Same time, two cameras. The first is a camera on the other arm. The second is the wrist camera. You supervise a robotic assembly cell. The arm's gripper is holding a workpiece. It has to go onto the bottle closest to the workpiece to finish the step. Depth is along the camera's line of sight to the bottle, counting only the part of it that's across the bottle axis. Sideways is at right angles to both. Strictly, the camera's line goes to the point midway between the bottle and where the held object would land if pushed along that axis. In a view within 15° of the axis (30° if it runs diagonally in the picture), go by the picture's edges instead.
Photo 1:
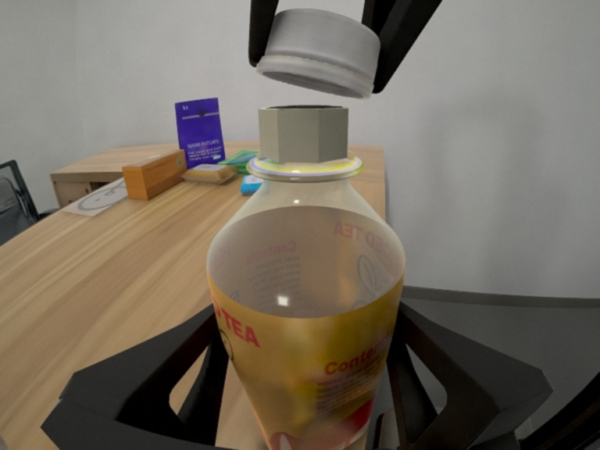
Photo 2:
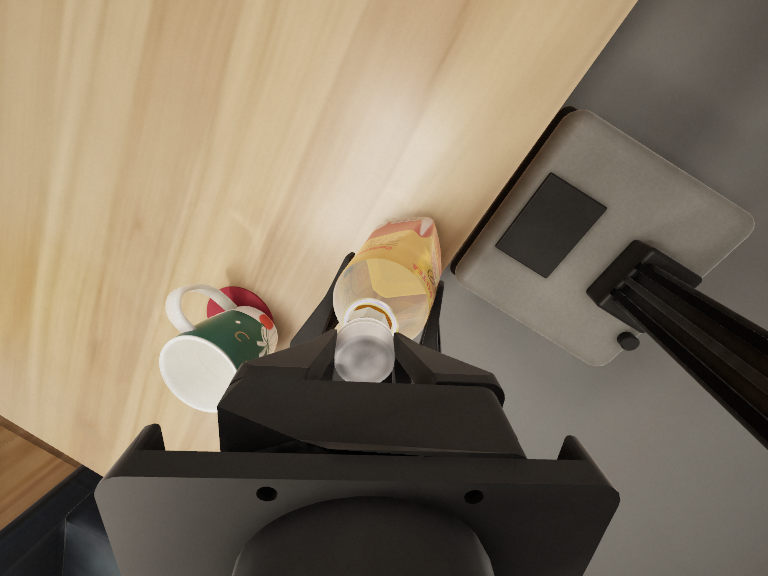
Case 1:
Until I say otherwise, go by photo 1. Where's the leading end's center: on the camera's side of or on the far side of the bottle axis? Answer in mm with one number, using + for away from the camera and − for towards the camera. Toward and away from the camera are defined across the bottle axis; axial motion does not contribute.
0

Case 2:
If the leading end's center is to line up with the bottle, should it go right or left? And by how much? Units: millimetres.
2 mm left

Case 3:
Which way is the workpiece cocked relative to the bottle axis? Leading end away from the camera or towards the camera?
towards

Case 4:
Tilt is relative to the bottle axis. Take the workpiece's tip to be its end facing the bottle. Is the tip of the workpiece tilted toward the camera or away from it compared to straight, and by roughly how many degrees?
Toward the camera, 5°

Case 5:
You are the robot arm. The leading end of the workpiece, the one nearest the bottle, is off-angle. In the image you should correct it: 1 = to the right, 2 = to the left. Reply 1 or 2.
1

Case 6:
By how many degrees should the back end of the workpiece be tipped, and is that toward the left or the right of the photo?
14°, toward the left.

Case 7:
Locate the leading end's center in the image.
[312, 84]

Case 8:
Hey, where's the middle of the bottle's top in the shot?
[304, 106]

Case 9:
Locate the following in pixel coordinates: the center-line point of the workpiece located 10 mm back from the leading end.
[321, 49]

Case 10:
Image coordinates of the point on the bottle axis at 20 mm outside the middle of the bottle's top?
[303, 32]

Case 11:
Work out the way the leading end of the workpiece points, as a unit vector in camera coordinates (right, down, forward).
[-0.23, 0.89, 0.39]

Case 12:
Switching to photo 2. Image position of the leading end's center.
[364, 344]

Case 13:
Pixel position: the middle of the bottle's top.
[363, 337]

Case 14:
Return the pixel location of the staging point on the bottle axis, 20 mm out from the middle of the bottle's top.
[352, 358]

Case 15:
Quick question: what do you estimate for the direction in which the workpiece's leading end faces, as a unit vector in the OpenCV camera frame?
[-0.06, -0.36, 0.93]

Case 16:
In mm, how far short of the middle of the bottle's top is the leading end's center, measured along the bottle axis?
6 mm

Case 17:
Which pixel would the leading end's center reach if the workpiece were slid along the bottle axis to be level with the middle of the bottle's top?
[367, 338]

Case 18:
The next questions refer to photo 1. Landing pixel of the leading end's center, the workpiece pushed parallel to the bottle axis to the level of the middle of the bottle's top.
[313, 106]

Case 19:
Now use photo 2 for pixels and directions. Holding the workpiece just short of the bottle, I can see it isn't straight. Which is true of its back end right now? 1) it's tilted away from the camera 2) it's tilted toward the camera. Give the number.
2

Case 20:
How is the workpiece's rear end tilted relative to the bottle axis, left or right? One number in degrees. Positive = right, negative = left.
+13

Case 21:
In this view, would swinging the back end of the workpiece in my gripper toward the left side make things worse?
No
